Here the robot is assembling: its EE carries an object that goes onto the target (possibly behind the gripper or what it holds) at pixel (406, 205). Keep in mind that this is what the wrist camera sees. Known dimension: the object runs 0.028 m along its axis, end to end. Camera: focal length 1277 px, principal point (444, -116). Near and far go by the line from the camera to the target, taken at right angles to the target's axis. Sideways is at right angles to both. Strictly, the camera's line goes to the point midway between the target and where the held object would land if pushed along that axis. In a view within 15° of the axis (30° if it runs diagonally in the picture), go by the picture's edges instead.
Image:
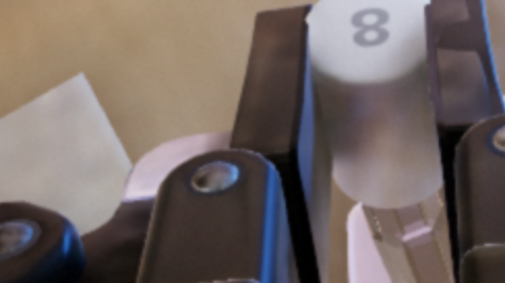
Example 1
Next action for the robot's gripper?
Swing the object's upper end 6° to the left and 10° nearer to the camera, pivoting on its bottom. Move the object 0.8 mm to the left and 1.5 mm nearer to the camera. Then guide it straight on.
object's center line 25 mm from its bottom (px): (372, 40)
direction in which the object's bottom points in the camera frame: [0.07, 0.71, 0.70]
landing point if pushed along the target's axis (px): (408, 194)
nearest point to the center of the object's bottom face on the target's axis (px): (391, 164)
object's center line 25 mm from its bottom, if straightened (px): (364, 73)
